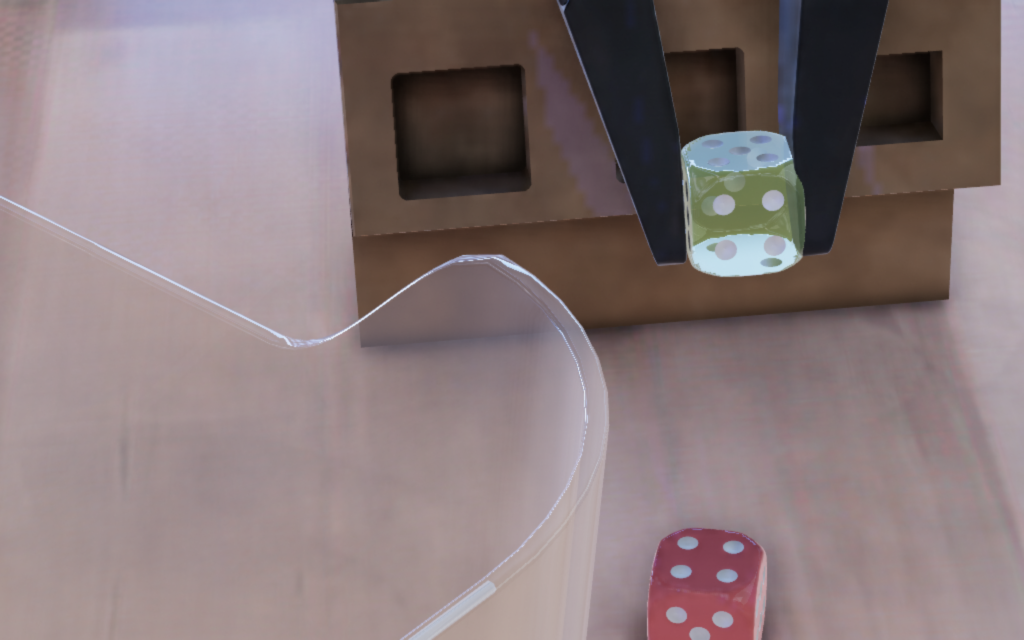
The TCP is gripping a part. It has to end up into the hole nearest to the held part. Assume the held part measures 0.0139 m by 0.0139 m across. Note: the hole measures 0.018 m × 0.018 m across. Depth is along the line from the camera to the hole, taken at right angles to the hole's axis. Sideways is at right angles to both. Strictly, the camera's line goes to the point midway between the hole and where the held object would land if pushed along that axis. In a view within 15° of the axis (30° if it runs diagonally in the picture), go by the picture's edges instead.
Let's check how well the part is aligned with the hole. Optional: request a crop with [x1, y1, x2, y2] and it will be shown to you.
[520, 0, 870, 350]
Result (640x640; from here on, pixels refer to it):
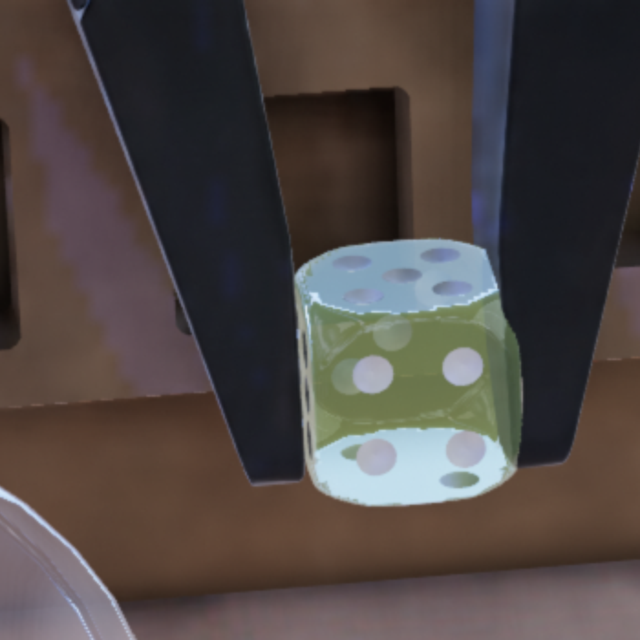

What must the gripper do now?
Tilt the part's back end 2° to the right and 3° toward the viewer, pivoting on its leading end. Shift the part 3 mm to the left. Then push it straight in.

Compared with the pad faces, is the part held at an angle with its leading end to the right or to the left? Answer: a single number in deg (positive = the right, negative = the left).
-2

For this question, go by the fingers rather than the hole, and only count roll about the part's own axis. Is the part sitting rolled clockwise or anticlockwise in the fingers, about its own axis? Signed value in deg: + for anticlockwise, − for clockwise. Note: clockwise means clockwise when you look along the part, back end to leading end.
-1

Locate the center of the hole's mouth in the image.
(292, 211)

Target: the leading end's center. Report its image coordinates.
(392, 332)

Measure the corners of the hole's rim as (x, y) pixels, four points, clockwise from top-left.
(165, 104), (409, 85), (416, 317), (176, 336)

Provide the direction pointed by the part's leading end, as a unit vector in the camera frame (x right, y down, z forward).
[-0.06, -0.42, 0.91]

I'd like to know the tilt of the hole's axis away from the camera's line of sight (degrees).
19

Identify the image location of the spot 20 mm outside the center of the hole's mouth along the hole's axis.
(328, 297)

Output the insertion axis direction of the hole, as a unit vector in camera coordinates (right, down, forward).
[-0.08, -0.36, 0.93]

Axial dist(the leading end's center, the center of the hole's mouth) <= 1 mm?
no

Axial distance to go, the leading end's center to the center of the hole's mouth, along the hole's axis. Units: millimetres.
35 mm

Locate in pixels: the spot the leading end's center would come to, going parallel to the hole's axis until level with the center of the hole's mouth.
(324, 178)
